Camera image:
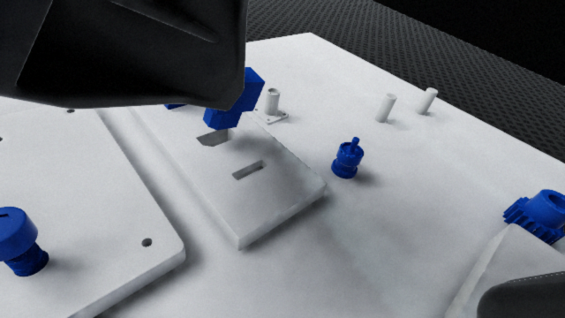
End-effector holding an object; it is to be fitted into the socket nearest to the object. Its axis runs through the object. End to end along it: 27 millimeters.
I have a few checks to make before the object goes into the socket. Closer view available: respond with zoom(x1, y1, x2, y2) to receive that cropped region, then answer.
zoom(170, 70, 270, 170)
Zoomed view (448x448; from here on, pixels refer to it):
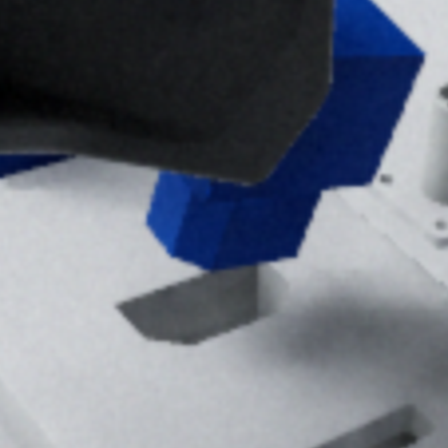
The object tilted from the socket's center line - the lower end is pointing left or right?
left
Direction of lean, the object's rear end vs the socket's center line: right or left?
right
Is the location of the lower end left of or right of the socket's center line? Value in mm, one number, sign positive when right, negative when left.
2
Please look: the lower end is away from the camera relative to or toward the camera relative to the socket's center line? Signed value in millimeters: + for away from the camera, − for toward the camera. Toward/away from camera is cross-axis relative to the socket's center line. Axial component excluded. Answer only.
-1
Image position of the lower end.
[233, 239]
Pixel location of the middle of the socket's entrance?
[213, 302]
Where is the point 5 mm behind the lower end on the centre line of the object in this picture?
[246, 202]
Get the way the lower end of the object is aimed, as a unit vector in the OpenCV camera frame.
[-0.40, 0.69, 0.60]
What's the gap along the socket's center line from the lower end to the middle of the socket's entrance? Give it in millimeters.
9 mm
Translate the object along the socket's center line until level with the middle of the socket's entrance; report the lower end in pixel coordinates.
[233, 305]
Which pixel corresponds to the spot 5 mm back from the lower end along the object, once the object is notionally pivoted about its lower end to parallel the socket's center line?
[234, 200]
